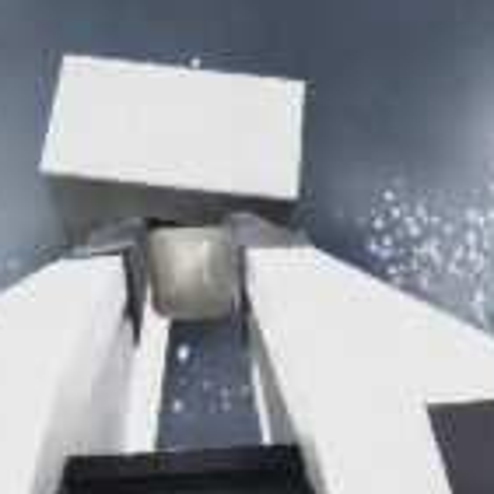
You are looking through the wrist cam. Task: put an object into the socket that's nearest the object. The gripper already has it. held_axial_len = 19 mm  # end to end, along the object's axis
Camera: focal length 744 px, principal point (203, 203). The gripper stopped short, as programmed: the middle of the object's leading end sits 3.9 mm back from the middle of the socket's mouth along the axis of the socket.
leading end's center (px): (187, 231)
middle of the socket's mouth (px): (153, 228)
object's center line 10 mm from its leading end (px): (189, 273)
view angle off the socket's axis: 67.9°
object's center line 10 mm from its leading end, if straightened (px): (182, 273)
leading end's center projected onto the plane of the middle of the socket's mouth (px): (189, 215)
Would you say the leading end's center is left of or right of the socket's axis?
right
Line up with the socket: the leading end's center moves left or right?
left
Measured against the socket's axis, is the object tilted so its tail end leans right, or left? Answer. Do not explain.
right
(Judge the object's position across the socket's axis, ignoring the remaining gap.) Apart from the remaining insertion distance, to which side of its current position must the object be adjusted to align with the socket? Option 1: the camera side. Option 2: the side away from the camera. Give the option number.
2
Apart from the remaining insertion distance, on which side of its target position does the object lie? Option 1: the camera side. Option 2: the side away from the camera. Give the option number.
1
